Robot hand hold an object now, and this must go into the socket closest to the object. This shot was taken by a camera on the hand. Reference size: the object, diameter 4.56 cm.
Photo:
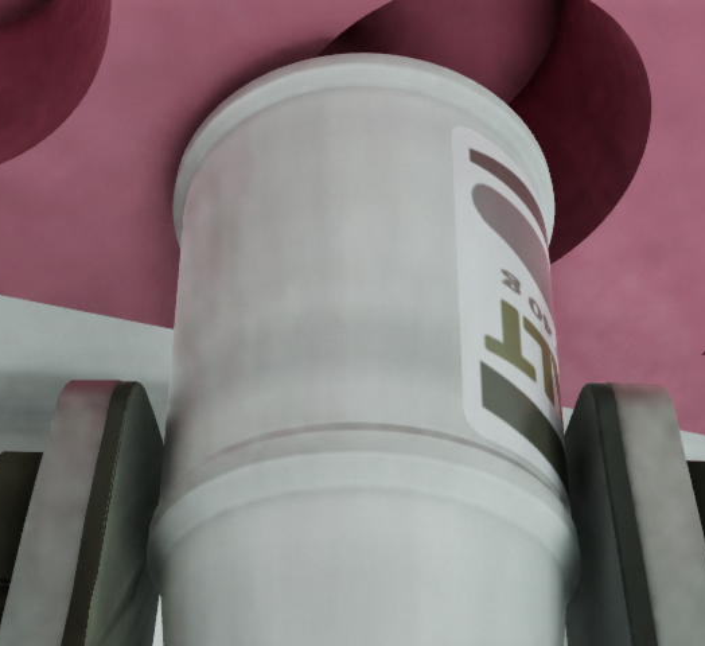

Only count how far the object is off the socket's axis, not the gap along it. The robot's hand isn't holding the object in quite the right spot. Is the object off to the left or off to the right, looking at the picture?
It's off to the left.
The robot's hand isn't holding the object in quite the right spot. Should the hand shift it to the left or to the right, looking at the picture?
It should shift it to the right.
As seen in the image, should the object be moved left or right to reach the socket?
Right
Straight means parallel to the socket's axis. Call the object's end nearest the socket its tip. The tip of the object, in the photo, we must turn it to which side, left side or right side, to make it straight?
left
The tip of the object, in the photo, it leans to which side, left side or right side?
right
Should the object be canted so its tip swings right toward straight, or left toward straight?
Left
